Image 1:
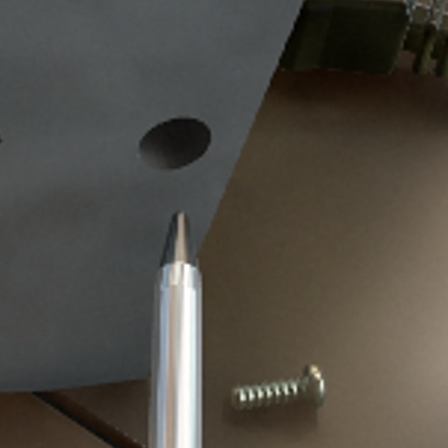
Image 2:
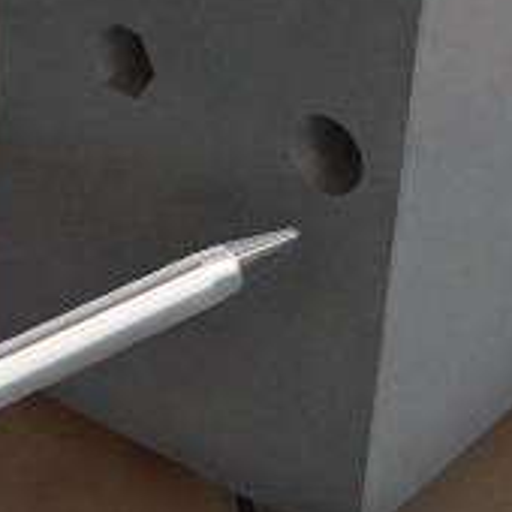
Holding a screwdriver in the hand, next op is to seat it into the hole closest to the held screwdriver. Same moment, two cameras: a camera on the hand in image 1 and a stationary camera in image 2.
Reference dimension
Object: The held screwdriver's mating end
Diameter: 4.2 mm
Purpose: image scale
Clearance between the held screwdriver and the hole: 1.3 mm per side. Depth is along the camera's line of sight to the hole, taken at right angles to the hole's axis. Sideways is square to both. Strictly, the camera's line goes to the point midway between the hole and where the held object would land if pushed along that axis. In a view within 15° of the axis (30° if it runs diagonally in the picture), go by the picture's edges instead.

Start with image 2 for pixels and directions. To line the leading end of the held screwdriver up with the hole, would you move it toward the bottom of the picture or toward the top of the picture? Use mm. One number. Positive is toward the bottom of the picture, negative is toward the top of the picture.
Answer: -3.7

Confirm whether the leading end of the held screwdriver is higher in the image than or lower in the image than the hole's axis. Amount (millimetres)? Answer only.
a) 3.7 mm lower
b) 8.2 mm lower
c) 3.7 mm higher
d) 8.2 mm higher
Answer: a

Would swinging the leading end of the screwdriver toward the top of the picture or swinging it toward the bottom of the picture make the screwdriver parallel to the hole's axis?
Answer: up

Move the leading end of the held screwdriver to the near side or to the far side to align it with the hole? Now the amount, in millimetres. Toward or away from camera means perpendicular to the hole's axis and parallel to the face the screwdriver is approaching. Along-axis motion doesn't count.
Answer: 3.4 mm to the near side

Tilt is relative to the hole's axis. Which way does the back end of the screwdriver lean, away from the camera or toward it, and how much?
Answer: Away from the camera, 12 degrees.

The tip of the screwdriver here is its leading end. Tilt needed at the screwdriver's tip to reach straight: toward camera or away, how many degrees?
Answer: Away, 12°
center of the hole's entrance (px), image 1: (174, 144)
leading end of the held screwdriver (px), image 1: (179, 215)
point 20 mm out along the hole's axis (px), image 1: (235, 321)
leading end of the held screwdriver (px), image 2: (297, 234)
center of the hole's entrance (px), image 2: (325, 154)
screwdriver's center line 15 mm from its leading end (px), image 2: (139, 309)
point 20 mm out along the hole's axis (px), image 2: (165, 269)
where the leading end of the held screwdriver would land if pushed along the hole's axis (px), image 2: (328, 211)
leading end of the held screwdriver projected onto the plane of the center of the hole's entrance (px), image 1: (168, 181)

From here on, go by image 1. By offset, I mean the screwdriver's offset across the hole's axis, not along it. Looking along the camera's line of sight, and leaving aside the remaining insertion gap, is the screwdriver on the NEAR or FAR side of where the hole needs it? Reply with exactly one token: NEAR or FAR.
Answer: FAR

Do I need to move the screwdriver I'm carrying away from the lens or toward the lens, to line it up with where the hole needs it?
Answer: I need to move it toward the lens.

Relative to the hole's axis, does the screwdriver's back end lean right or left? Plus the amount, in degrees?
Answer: 15° left

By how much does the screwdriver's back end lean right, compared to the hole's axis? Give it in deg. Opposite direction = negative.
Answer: -15
